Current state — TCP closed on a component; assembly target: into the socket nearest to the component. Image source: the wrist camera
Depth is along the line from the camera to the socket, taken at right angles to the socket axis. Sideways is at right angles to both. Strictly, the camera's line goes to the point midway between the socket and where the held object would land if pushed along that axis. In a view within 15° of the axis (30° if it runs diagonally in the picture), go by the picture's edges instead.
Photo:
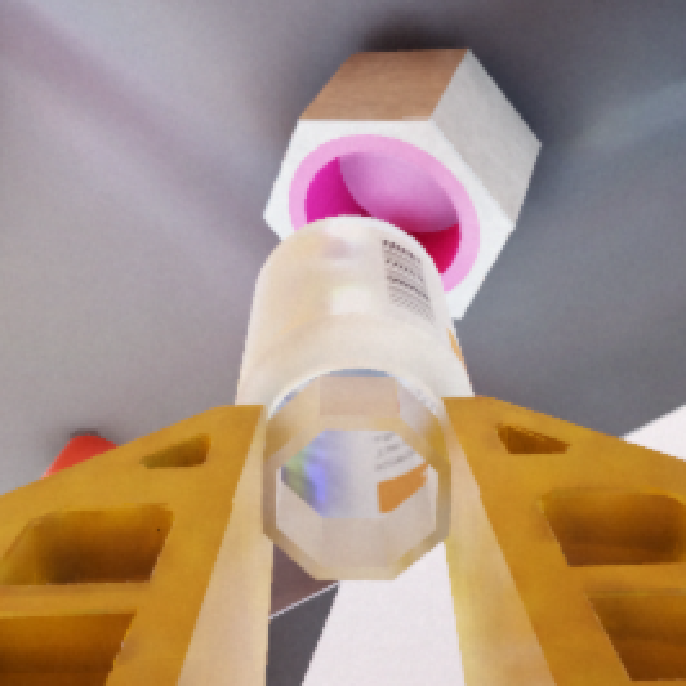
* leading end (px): (348, 300)
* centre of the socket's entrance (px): (380, 222)
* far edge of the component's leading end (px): (315, 379)
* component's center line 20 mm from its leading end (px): (352, 377)
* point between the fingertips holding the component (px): (354, 443)
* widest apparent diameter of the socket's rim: 164 px
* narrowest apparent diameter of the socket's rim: 128 px
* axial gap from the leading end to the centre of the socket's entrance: 30.8 mm
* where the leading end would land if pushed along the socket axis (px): (409, 185)
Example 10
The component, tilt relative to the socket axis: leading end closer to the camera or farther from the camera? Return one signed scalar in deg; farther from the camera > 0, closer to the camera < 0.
21
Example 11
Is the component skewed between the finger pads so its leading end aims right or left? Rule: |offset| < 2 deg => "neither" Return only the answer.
neither
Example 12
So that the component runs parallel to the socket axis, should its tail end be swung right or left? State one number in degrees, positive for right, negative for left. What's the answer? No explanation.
-13
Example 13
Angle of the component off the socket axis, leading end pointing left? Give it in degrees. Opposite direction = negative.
13
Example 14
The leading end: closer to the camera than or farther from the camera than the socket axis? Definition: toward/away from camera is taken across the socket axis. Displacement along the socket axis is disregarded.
closer
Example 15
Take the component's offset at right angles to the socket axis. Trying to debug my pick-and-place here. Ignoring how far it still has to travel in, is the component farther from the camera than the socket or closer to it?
Closer
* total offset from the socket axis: 9.7 mm
